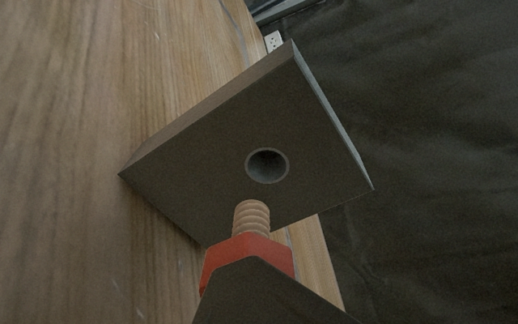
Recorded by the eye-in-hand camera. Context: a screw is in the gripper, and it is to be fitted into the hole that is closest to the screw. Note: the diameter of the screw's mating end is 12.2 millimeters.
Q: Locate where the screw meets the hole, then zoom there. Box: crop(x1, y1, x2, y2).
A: crop(180, 70, 360, 250)
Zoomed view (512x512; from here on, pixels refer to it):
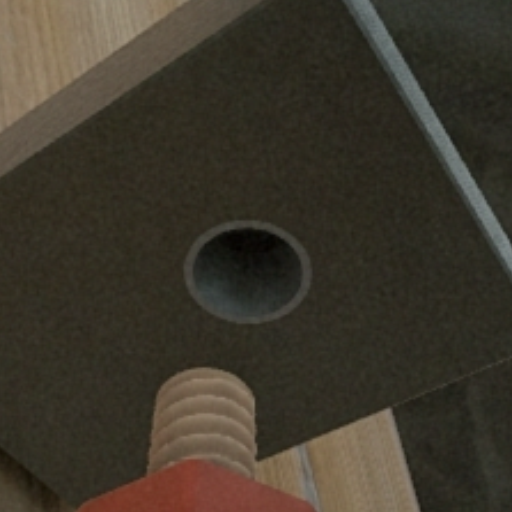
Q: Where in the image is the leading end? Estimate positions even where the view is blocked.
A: [205, 401]
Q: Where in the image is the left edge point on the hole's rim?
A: [192, 269]
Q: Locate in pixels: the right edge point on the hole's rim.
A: [302, 278]
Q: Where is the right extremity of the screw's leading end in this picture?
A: [254, 403]
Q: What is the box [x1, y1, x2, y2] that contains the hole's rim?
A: [193, 228, 302, 316]
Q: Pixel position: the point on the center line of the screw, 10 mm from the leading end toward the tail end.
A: [202, 461]
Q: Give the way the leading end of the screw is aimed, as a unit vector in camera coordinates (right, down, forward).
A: [0.01, -0.53, 0.85]
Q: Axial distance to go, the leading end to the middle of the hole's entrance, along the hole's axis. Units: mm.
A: 33.2 mm
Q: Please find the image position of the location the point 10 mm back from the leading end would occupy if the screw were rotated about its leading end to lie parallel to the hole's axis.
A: [198, 464]
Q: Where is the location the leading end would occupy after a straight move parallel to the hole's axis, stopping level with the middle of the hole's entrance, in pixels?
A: [221, 250]
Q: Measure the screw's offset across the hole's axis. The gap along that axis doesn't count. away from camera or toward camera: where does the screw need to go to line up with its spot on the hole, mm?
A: away from camera, 4.3 mm
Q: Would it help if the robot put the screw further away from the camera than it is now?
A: Yes
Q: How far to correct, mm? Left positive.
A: -4.4 mm
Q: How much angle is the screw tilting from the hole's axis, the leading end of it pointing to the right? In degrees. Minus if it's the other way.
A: -3
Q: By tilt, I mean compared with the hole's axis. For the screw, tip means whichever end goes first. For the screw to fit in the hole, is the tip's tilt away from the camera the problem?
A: Yes
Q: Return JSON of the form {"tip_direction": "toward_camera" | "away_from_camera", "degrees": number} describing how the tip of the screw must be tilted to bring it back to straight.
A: {"tip_direction": "toward_camera", "degrees": 3}
